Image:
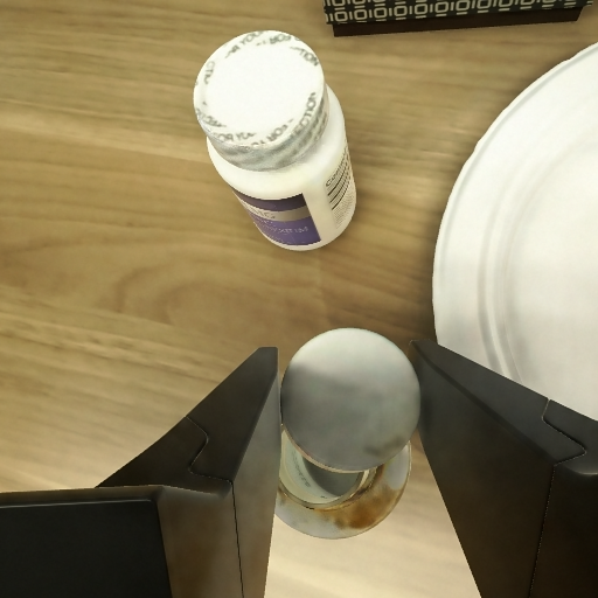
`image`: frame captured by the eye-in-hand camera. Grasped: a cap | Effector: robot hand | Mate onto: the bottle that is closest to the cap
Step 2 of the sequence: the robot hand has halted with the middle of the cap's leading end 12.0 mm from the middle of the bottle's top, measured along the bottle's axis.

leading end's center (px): (346, 402)
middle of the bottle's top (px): (317, 457)
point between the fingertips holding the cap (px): (334, 367)
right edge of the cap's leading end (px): (413, 403)
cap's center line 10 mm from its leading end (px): (350, 397)
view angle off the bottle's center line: 9°
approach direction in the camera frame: [0.18, 0.23, 0.96]
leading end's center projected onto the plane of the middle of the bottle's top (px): (351, 404)
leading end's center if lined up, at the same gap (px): (308, 460)

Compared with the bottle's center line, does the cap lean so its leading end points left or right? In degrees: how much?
left, 10°

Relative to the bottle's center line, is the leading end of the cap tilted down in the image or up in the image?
down

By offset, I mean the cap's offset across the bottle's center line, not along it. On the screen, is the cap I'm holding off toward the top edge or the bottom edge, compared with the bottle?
top

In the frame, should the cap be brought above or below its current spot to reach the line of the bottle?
Below
